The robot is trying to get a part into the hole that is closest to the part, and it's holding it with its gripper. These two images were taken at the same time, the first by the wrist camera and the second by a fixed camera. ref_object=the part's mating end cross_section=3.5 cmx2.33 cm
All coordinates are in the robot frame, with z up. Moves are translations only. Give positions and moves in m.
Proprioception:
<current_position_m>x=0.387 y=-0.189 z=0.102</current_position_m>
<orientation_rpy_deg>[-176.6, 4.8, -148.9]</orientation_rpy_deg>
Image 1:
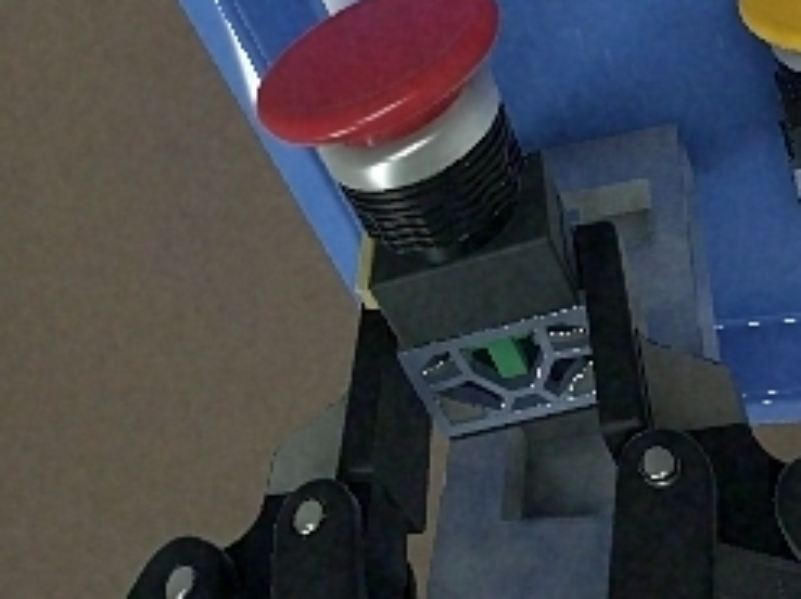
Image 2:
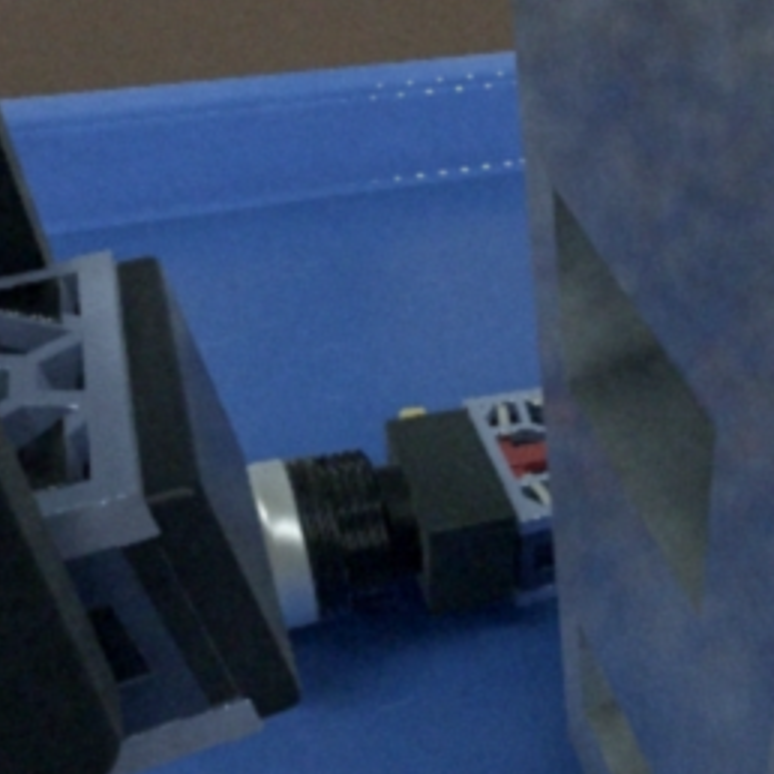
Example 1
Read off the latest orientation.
[-176.6, 4.8, -148.9]

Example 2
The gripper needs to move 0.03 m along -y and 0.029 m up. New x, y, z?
x=0.387 y=-0.219 z=0.131
